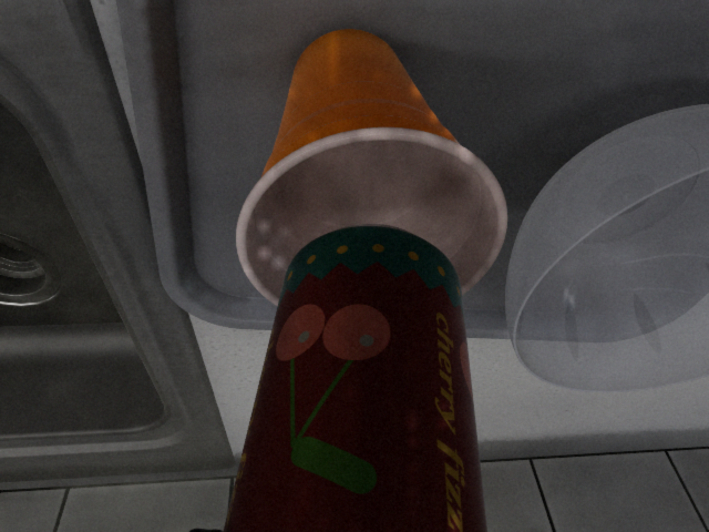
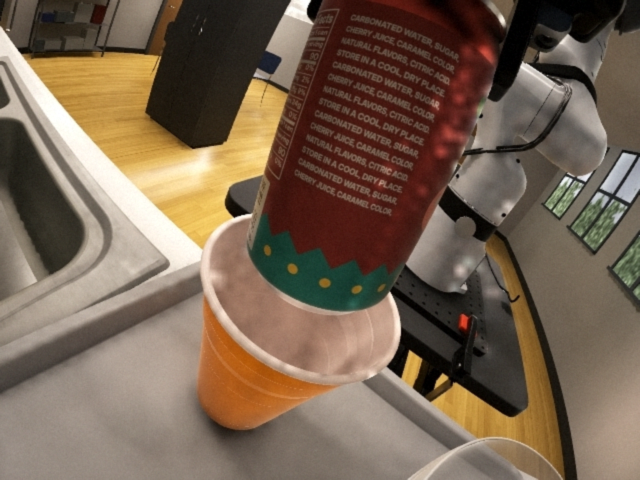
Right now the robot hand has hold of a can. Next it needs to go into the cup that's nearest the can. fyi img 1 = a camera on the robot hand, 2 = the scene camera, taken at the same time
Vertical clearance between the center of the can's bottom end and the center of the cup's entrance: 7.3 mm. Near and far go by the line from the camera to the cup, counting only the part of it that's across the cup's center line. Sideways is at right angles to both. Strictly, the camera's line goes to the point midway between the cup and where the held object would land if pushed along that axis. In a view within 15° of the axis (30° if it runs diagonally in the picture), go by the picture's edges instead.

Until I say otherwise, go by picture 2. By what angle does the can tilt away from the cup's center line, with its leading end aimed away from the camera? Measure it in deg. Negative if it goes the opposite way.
-2

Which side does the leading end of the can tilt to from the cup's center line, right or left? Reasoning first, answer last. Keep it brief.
Leading end at x=314, y=273
50 mm back along its center line: x=363, y=151
If it were straight, that would be at x=384, y=164
The difference has a component of 24.5 px left
At about 3.13 px/mm, that's 24.5 / 3.13 = 7.8 mm
Its back end leans asin(7.8 / 50) = 9° that way, so its leading end points right
So: Right

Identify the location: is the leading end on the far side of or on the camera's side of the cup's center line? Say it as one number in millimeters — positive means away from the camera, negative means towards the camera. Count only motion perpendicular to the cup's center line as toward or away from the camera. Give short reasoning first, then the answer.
Picture 2: leading end at x=314, y=273, cup at x=311, y=281
Picture 1: leading end at x=373, y=274, cup at x=373, y=249
Let g be the gap along the axis, d the offset away from picture 2's camera, and s the offset to the right in picture 2
s ≈ -1.0 mm
In picture 2 it looks 3.1 mm out along the axis: 0.79 g + 0.61 d = 3.1
In picture 1 it looks 8.3 mm out along the axis: 0.72 g - 0.69 d + 0.06 s = 8.3
Solving: g = 7.4 mm, d = -4.4 mm
So: -4.4

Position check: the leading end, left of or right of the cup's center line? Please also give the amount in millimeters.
1.0 mm left
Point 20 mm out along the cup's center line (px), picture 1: x=380, y=295
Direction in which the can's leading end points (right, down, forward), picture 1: [0.08, -0.71, 0.70]
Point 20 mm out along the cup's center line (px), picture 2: x=334, y=246
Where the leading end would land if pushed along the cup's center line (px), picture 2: x=306, y=285
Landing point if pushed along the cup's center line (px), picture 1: x=370, y=258
